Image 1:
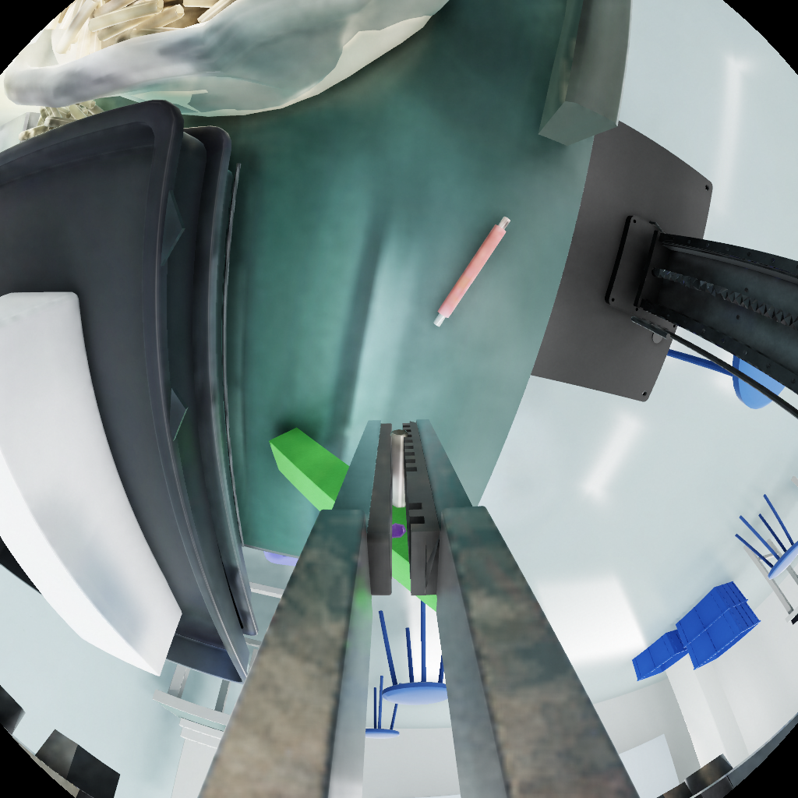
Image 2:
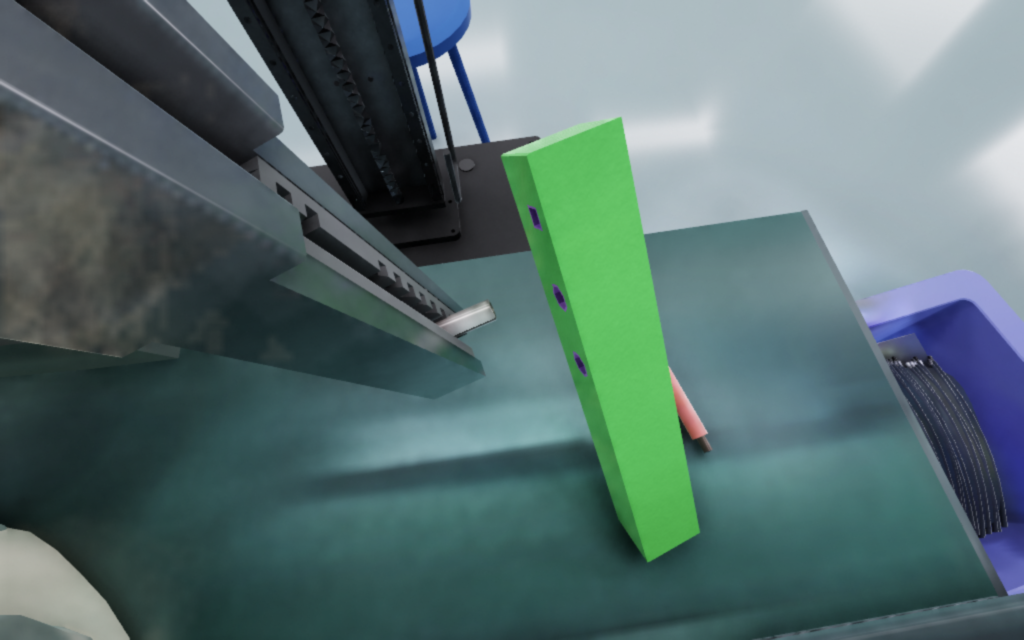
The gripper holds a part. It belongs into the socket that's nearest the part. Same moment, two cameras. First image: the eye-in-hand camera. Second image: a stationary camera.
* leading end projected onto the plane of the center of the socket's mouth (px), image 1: [404, 535]
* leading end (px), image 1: [400, 503]
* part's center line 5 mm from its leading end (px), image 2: [468, 319]
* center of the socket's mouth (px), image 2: [559, 297]
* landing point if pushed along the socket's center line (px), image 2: [553, 281]
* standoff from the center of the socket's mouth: 13.2 mm
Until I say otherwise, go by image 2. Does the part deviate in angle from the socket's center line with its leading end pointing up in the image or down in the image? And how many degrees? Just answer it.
down, 1 degree
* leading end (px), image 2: [492, 309]
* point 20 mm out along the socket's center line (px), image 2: [467, 339]
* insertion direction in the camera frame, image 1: [0.11, 0.89, 0.45]
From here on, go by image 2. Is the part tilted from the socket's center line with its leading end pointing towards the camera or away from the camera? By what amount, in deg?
towards, 11 degrees
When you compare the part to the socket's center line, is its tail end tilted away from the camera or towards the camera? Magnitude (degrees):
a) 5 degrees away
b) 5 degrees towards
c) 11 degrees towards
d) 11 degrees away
d
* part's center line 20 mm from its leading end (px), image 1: [399, 435]
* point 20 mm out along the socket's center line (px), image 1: [387, 480]
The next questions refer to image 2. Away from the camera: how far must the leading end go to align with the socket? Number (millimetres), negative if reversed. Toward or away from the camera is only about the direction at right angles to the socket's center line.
1.0
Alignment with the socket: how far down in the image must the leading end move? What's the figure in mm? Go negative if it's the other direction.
3.3
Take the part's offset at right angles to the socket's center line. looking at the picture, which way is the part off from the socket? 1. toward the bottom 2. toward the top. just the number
2
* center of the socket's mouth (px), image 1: [395, 530]
